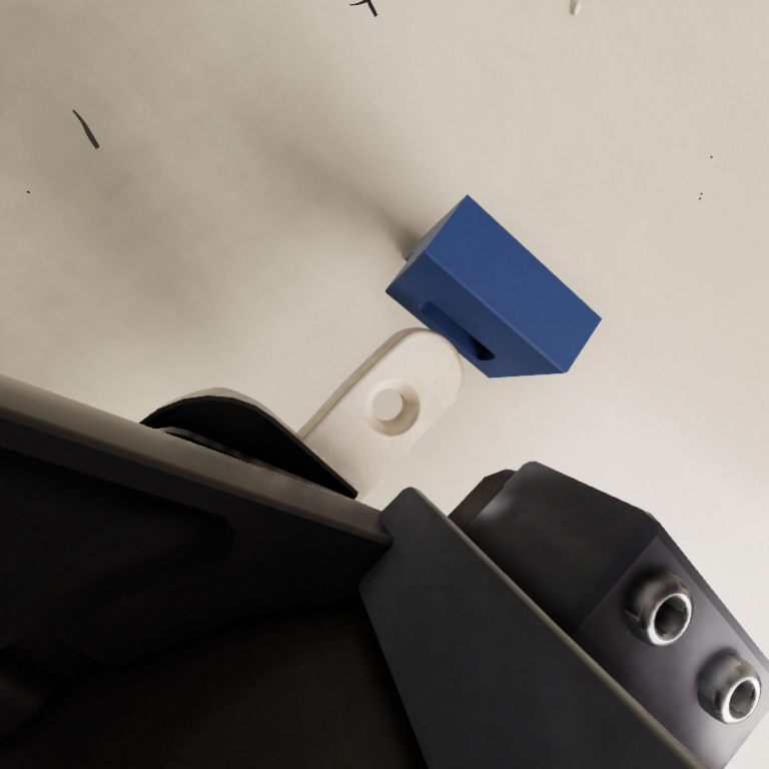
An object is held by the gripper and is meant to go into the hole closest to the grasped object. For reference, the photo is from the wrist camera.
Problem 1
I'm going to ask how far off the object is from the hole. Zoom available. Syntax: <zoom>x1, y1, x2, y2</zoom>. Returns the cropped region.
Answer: <zoom>260, 200, 570, 510</zoom>
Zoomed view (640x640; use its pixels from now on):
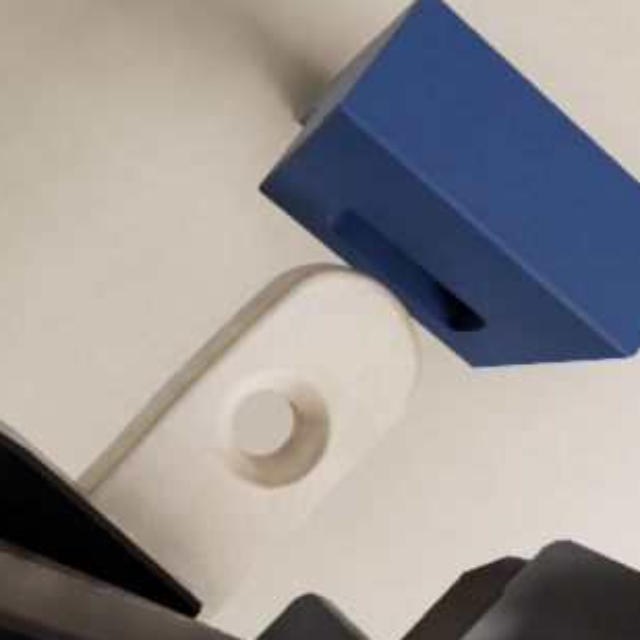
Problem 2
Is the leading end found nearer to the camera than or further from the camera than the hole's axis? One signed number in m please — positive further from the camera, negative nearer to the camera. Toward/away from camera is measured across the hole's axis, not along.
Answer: -0.0022
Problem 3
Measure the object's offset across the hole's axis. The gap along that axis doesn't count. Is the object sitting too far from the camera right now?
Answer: No
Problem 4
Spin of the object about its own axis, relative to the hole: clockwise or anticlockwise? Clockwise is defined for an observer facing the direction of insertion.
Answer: clockwise
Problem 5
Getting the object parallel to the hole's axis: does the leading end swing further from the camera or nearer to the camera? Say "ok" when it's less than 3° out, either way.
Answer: ok
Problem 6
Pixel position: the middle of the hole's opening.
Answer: (405, 273)
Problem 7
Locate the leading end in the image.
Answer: (388, 296)
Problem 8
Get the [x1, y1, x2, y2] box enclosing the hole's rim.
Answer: [321, 204, 493, 333]
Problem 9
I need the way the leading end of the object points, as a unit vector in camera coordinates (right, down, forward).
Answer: [0.70, -0.70, 0.11]
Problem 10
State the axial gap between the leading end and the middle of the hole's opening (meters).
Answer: 0.0047 m
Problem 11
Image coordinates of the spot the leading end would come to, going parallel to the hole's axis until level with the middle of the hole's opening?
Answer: (408, 268)
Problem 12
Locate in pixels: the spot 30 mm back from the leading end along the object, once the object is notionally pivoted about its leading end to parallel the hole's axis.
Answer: (253, 483)
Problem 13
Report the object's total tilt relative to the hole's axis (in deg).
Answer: 9°
